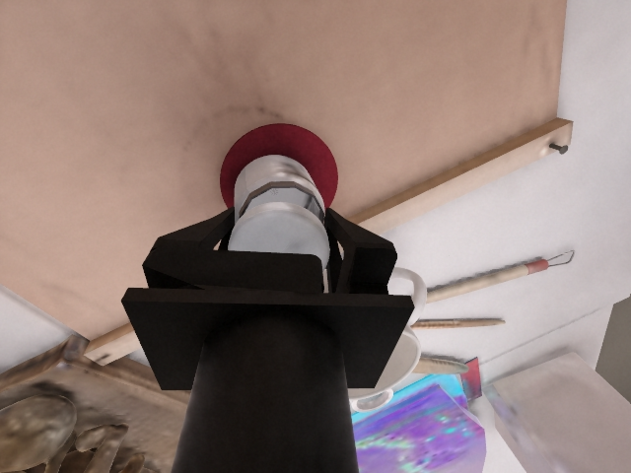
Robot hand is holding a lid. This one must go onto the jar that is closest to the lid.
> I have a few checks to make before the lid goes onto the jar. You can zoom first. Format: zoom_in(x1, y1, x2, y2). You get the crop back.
zoom_in(190, 130, 390, 330)
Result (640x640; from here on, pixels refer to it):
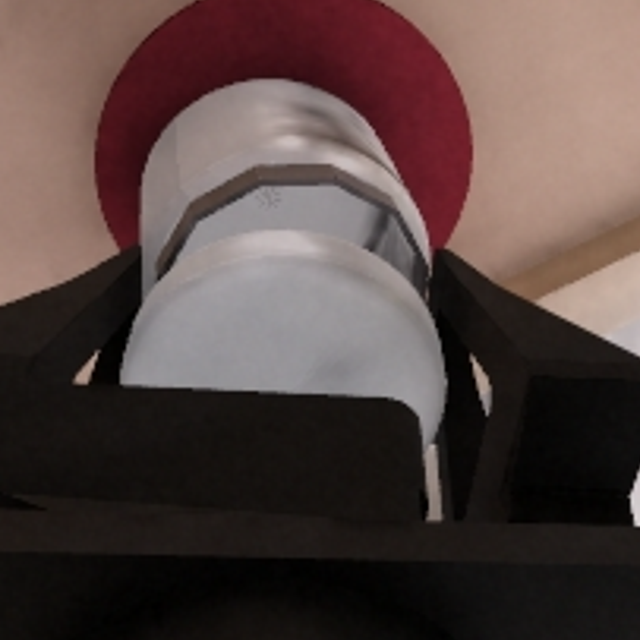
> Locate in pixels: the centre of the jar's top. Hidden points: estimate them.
(296, 304)
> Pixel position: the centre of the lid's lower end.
(287, 370)
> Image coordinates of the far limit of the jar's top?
(320, 411)
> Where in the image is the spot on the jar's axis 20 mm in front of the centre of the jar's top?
(310, 360)
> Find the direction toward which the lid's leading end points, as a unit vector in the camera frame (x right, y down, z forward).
[-0.07, -0.52, 0.85]
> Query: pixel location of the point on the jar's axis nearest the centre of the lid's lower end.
(301, 324)
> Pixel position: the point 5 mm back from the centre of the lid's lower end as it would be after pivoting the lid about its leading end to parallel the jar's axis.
(290, 385)
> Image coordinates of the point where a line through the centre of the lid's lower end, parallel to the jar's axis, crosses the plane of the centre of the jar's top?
(282, 350)
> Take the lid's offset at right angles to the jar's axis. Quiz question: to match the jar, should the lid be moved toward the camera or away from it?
Toward it
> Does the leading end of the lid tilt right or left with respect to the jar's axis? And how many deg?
8° right
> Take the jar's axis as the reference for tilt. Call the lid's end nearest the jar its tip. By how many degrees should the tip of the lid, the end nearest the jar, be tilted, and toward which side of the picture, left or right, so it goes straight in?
8° to the left
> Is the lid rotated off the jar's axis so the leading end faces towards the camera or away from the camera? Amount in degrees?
3° away
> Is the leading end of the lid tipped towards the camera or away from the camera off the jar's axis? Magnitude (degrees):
3° away
